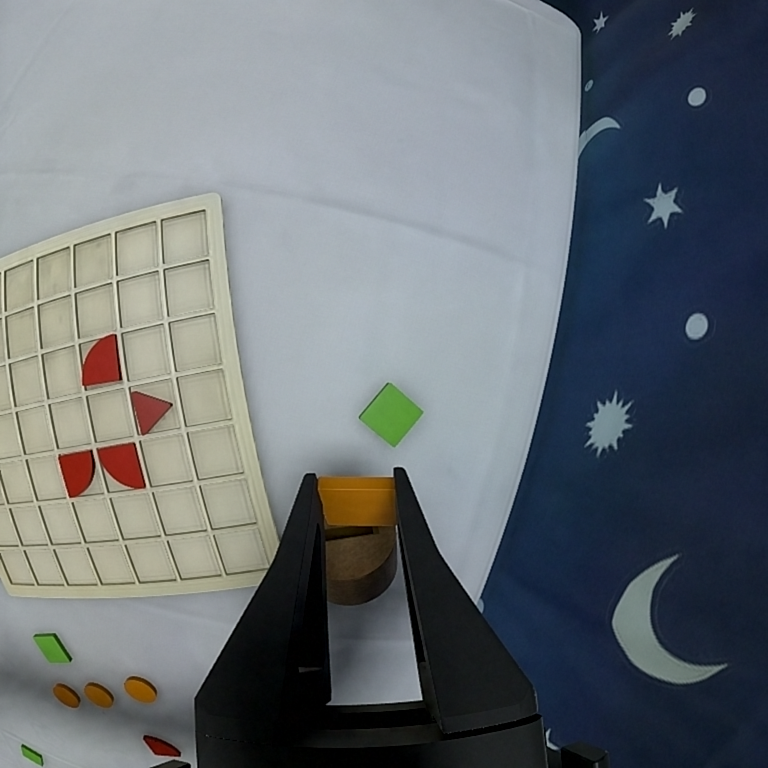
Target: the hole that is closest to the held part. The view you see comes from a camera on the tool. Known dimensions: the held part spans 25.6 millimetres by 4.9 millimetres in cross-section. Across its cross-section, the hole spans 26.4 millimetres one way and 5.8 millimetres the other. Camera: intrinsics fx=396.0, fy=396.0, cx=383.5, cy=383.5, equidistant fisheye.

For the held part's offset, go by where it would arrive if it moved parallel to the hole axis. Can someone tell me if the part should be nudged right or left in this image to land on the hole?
It should be nudged left.
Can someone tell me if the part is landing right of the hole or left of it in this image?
It's landing right of it.
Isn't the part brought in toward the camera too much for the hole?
Yes
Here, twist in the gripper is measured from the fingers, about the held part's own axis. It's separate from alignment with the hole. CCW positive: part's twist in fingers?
-5°
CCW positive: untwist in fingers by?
+5°
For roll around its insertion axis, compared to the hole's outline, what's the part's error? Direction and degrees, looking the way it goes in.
Clockwise 12°
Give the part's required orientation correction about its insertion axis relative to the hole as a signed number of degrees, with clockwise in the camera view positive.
-12°
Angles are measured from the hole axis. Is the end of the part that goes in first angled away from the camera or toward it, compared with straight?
away
